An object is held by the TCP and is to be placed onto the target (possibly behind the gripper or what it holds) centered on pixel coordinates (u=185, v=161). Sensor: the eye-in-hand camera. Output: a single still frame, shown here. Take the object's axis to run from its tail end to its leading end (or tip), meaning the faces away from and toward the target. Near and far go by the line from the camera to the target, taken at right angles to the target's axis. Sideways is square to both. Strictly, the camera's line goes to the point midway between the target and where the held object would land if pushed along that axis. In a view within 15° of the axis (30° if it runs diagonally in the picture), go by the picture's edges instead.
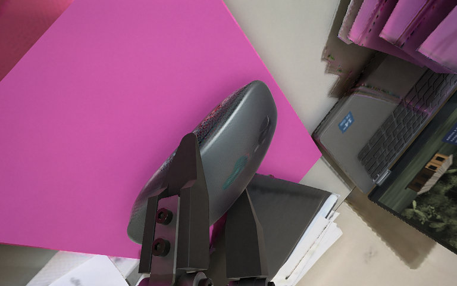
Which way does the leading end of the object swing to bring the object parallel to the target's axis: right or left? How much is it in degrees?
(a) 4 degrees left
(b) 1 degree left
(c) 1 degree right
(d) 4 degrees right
d
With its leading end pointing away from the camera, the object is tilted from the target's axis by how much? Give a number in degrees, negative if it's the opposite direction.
-5
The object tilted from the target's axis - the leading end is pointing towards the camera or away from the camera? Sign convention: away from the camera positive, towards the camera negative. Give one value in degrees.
-5
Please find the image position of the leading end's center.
[206, 159]
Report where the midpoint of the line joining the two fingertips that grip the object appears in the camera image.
[216, 156]
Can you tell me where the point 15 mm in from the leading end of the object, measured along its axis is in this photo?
[221, 172]
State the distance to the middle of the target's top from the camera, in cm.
14.7 cm
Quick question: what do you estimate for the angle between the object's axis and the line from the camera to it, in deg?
49
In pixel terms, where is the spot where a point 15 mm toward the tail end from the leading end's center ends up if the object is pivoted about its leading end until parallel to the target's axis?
[219, 172]
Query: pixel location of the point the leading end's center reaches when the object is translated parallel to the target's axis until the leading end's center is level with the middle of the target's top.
[200, 152]
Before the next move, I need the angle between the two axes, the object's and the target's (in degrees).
7
